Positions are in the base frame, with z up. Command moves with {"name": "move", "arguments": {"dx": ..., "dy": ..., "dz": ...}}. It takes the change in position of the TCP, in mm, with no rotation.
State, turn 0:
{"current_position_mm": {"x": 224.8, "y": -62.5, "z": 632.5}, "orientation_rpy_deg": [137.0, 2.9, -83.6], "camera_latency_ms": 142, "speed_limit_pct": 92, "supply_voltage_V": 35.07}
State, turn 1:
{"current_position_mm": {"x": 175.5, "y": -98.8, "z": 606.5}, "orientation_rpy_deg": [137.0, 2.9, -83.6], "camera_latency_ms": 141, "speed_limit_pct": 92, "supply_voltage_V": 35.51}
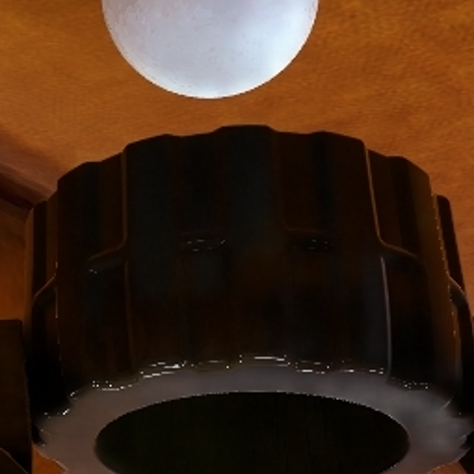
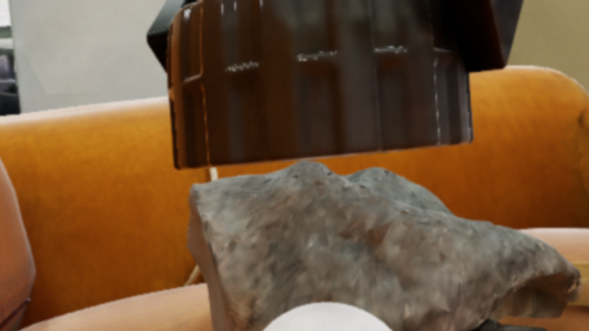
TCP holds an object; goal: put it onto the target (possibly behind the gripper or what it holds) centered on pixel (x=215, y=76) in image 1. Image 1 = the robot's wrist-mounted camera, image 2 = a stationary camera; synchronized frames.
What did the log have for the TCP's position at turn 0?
{"x": 224.8, "y": -62.5, "z": 632.5}
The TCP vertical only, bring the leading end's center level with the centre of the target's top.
{"name": "move", "arguments": {"dx": 0.0, "dy": 0.0, "dz": -31.4}}
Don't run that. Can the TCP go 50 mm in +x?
{"name": "move", "arguments": {"dx": 50.0, "dy": 0.0, "dz": 0.0}}
